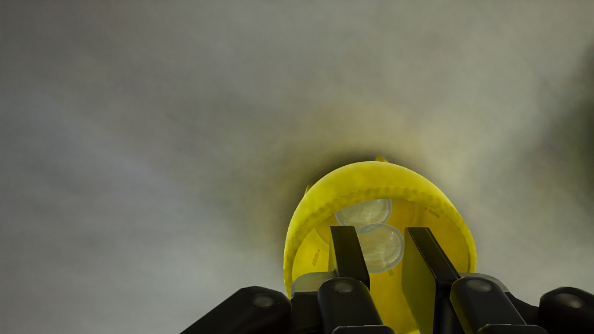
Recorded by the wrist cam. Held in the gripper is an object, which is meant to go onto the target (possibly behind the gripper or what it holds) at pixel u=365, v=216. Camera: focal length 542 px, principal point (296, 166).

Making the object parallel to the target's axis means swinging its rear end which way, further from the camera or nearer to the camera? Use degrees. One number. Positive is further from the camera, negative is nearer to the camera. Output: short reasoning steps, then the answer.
Leading end at (374, 242)
10 mm back along its center line: (378, 266)
If it were straight, that would be at (379, 262)
The difference has a component of 3.9 px further from the camera
At about 2.56 px/mm, that's 3.9 / 2.56 = 1.5 mm
Its rear end leans asin(1.5 / 10) = 9° that way, so its leading end points nearer to the camera
=> -9
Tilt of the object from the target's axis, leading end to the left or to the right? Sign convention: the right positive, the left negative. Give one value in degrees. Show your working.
Leading end at (374, 242)
10 mm back along its center line: (378, 266)
If it were straight, that would be at (379, 262)
The difference has a component of 2.1 px to the left
At about 3.31 px/mm, that's 2.1 / 3.31 = 0.6 mm
Its rear end leans asin(0.6 / 10) = 3° that way, so its leading end points to the right
=> 3
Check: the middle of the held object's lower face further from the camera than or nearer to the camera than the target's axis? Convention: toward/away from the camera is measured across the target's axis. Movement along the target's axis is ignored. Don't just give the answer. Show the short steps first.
Leading end at (374, 242), target at (365, 216)
Gap along the axis ≈ 11.7 mm
Pushed straight on, it lands at (368, 221)
Its miss has a component of 6.1 px further from the camera
Scale that way ≈ 2.43 px/mm
Offset = 6.1 / 2.43 = 2.5 mm
=> Further
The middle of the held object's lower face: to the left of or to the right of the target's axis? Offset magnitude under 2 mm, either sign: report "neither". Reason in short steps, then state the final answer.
Leading end at (374, 242), target at (365, 216)
Gap along the axis ≈ 11.7 mm
Pushed straight on, it lands at (368, 221)
Its miss has a component of 1.3 px to the right
Scale that way ≈ 2.98 px/mm
Offset = 1.3 / 2.98 = 0.4 mm
=> neither
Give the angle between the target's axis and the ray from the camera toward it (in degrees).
35 degrees
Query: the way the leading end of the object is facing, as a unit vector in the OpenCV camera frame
[-0.02, -0.62, 0.79]
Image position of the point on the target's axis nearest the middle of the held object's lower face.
(371, 236)
